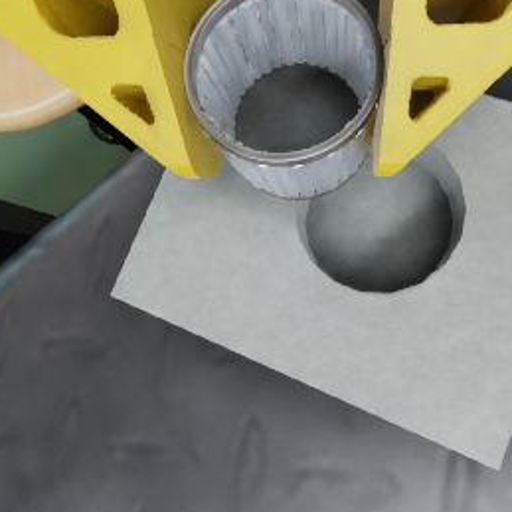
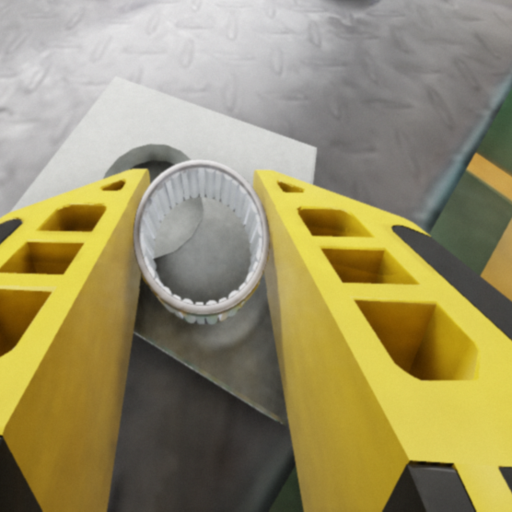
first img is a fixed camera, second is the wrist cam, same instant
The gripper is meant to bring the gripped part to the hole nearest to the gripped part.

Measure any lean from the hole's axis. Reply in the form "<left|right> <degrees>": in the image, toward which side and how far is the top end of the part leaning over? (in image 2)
left 4
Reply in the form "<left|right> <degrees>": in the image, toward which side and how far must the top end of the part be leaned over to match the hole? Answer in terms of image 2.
right 4
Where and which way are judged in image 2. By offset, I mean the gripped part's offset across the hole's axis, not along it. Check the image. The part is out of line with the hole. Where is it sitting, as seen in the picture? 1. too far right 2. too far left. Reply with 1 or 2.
1
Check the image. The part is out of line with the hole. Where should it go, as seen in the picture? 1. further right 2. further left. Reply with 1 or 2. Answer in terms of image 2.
2
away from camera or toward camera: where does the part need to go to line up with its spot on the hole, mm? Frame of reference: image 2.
away from camera, 18 mm
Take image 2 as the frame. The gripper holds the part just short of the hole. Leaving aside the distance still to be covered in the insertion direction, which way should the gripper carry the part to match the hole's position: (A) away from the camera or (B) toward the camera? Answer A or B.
A
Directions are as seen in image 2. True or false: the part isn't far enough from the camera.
True
